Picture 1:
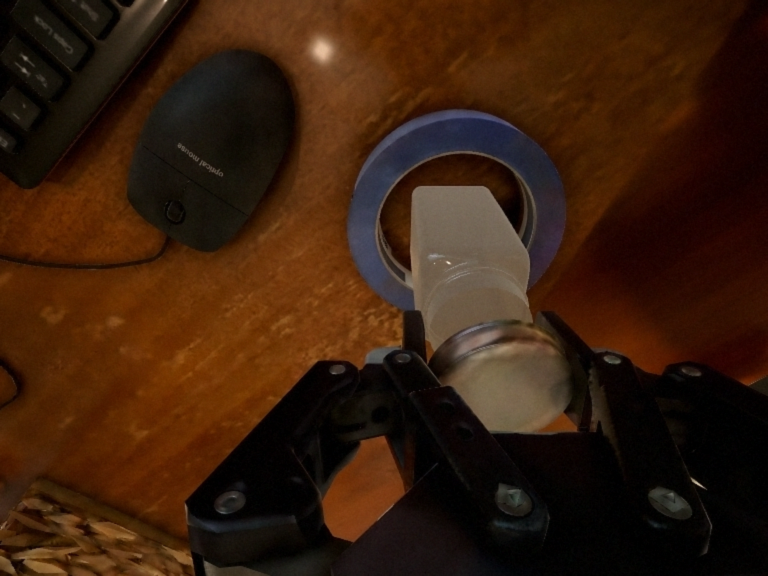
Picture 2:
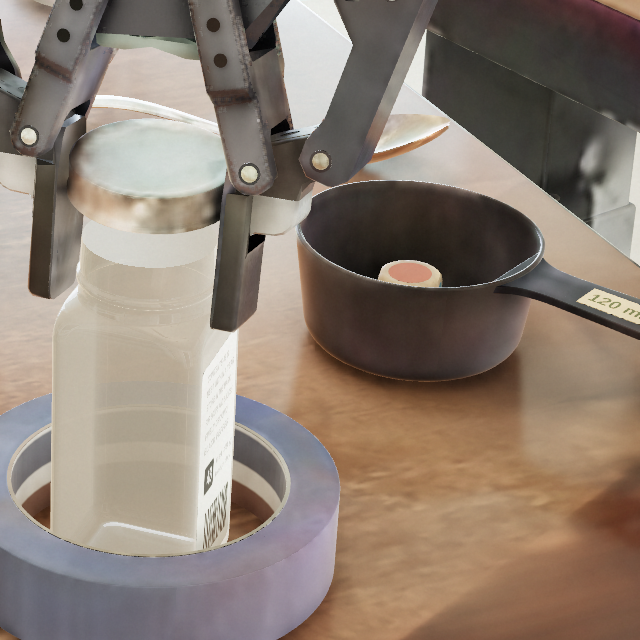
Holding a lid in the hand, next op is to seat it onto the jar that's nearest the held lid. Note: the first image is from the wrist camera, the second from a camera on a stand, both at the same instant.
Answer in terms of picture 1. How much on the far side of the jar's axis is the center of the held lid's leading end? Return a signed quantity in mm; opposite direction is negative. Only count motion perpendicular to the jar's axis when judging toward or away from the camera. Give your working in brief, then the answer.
Picture 1: leading end at [494, 372], jar at [480, 332]
Picture 2: leading end at [152, 192], jar at [149, 236]
Let g be the gap along the axis, d the offset away from picture 1's camera, and s the offset to the right in picture 1
s ≈ 0.5 mm
In picture 1 it looks 13.8 mm out along the axis: 0.61 g + 0.79 d = 13.8
In picture 2 it looks 11.5 mm out along the axis: 0.89 g - 0.45 d = 11.5
Solving: g = 15.6 mm, d = 5.4 mm
Answer: 5.4
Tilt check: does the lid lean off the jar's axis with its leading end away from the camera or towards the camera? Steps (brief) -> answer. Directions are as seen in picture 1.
If it were straight, the lid would be seen about 43° from end-on
It's seen about 47° from end-on
Its tail end leans 47 - 43 = 4° away from the camera, so its leading end points towards the camera
Answer: towards
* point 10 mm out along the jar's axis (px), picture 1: [485, 350]
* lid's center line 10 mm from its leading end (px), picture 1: [501, 396]
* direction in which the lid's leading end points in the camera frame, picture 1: [-0.01, -0.56, 0.83]
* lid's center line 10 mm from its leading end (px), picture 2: [154, 159]
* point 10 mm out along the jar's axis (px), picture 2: [150, 202]
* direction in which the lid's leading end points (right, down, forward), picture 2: [-0.07, 0.84, 0.53]
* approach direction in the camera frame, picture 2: [-0.06, 0.88, 0.48]
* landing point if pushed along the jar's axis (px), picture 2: [151, 245]
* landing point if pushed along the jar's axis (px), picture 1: [485, 343]
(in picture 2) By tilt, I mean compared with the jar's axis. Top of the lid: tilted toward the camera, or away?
Toward
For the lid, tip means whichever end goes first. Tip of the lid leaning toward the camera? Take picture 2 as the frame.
No
